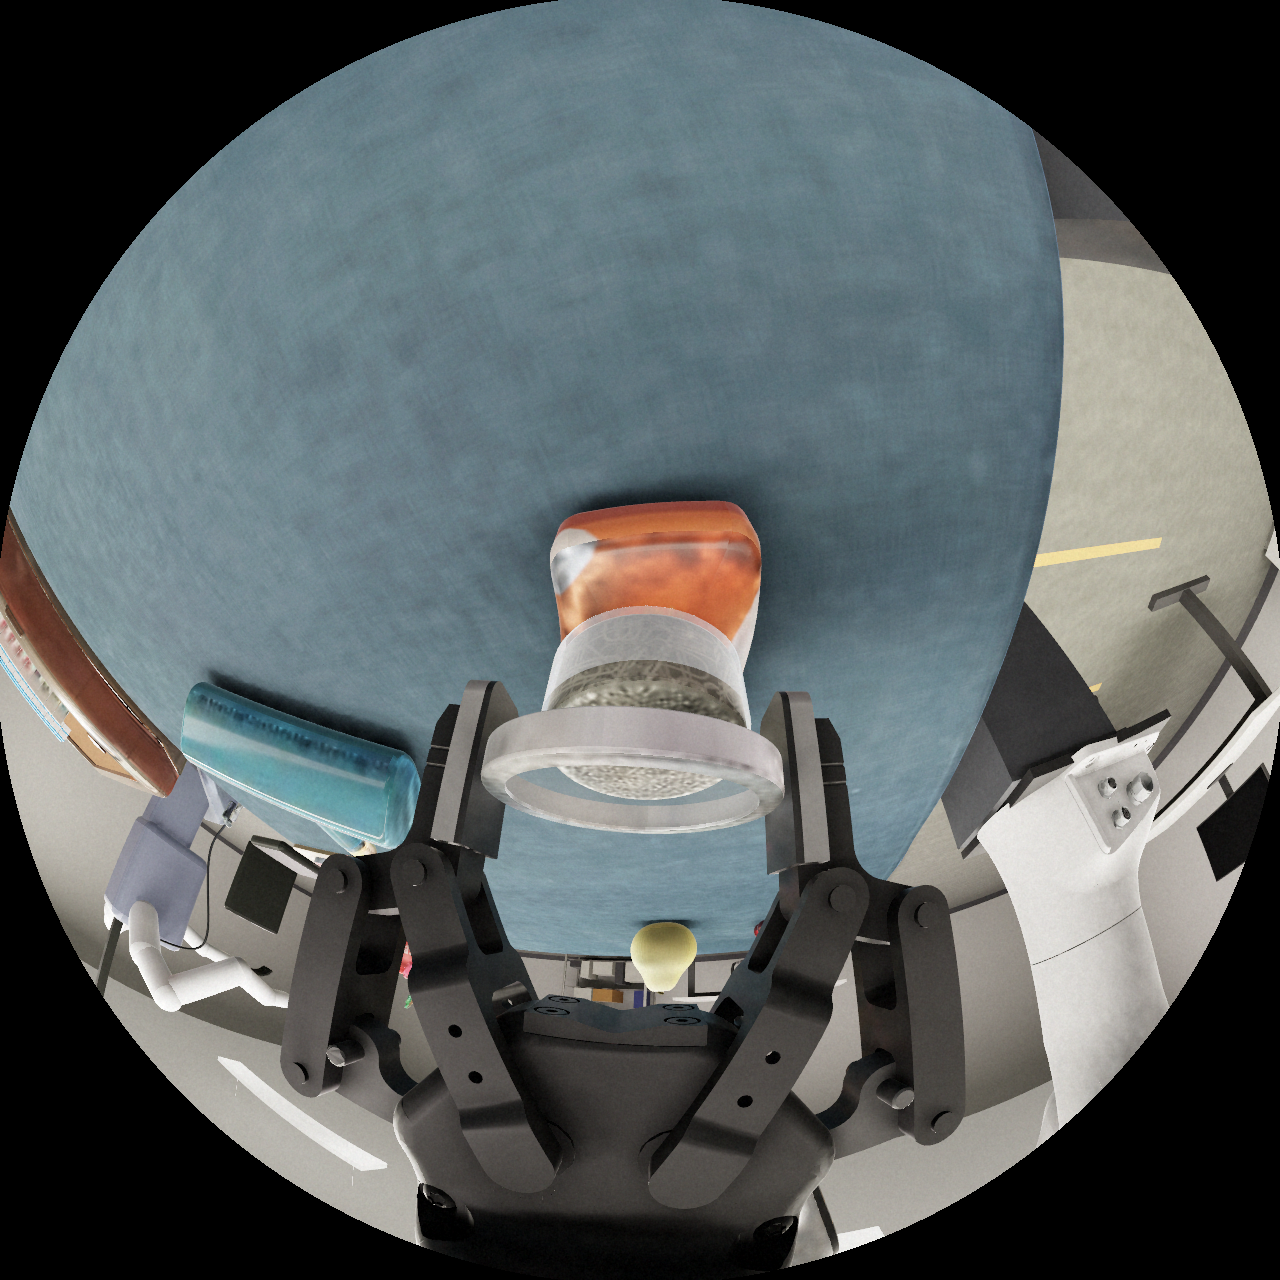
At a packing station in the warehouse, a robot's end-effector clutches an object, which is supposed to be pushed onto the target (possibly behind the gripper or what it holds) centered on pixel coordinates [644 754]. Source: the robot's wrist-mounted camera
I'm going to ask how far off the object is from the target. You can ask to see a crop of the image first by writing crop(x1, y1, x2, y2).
crop(450, 470, 930, 950)
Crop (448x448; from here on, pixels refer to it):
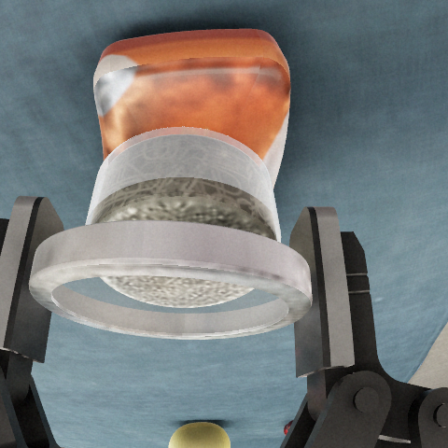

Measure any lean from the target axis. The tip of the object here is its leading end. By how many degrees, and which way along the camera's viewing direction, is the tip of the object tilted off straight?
13° toward the camera

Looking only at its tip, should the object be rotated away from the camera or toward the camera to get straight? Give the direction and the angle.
Away from the camera, 13°

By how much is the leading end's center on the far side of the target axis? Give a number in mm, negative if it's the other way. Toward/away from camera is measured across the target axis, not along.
-18.9

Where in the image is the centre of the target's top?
[181, 265]

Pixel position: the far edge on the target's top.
[178, 309]

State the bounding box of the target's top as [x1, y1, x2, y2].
[86, 200, 276, 309]

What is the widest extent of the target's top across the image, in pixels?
191 px

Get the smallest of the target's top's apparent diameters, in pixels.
108 px

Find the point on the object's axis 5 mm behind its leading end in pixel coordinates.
[169, 301]

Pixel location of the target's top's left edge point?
[86, 259]

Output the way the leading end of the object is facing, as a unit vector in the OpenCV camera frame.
[0.05, -0.81, 0.58]

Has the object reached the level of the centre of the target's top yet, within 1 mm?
no

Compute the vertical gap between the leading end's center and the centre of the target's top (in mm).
17.2 mm
